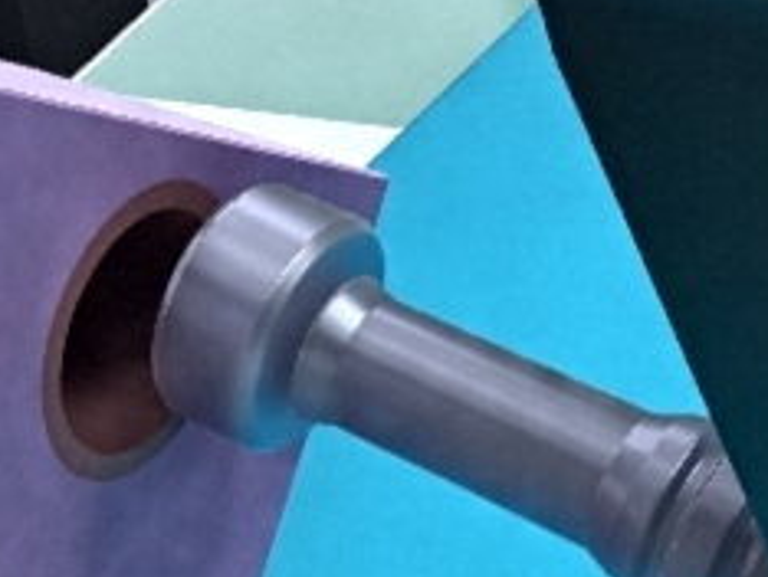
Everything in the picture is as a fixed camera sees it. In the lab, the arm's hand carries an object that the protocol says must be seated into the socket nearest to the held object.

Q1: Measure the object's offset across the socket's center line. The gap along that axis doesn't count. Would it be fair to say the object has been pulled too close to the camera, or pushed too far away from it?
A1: pushed

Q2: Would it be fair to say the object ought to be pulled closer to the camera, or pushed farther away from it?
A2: pulled

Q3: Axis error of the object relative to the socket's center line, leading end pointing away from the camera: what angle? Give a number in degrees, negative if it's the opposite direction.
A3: -5

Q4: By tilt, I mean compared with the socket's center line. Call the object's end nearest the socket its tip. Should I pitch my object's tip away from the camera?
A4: Yes.

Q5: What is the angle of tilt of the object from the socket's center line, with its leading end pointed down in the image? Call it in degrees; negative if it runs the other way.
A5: -4

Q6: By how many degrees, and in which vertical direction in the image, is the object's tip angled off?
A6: 4° up

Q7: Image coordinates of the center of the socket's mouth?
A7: (143, 334)

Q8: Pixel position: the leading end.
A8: (220, 296)

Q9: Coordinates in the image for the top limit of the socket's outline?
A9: (189, 210)

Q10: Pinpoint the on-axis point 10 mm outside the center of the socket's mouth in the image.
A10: (261, 378)

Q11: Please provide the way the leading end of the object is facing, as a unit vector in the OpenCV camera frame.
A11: [-0.76, -0.46, 0.47]

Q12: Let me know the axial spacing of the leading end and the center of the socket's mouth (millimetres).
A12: 2.5

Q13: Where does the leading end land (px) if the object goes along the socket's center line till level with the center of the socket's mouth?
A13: (191, 286)

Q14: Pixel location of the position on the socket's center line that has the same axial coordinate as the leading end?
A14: (171, 344)
